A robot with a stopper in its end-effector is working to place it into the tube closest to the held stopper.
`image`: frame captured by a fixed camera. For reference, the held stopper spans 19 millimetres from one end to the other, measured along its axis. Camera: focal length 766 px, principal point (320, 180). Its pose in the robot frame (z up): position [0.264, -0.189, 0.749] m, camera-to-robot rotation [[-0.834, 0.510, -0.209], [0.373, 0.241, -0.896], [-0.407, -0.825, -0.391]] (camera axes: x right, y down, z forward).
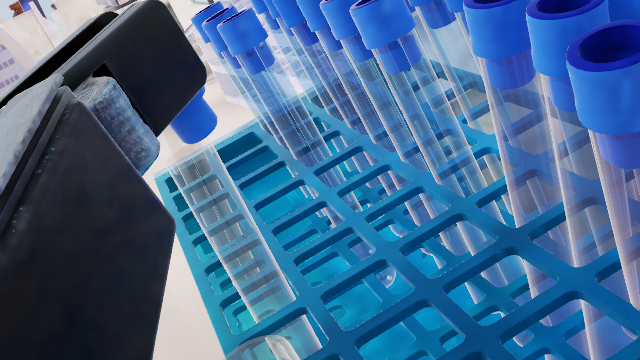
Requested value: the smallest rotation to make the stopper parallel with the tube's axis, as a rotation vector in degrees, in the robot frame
[6, -10, 0]
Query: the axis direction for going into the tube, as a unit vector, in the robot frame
[0.00, 0.00, -1.00]
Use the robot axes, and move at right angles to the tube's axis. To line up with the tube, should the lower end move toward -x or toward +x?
+x
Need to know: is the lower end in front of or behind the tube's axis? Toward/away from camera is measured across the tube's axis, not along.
Behind
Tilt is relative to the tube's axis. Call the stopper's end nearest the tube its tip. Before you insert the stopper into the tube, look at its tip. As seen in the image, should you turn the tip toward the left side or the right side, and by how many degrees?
The left side, 9 degrees
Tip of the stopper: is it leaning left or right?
Right.
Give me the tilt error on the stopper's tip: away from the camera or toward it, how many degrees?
Away from the camera, 7°
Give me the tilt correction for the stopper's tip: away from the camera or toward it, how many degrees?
Toward the camera, 7°
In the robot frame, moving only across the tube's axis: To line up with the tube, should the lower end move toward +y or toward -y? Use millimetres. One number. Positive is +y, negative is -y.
1.0
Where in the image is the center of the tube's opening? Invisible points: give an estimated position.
(187, 152)
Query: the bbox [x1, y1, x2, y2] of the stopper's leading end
[183, 116, 219, 146]
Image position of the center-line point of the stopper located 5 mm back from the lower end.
(189, 115)
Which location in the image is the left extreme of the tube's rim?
(168, 162)
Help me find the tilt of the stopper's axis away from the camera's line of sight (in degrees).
67 degrees
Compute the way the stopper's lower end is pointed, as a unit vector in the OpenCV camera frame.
[0.50, 0.70, 0.51]
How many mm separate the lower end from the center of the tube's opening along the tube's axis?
2.3 mm
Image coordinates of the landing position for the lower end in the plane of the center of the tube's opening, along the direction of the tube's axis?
(206, 139)
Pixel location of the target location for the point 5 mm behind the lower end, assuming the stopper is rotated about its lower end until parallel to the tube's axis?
(191, 112)
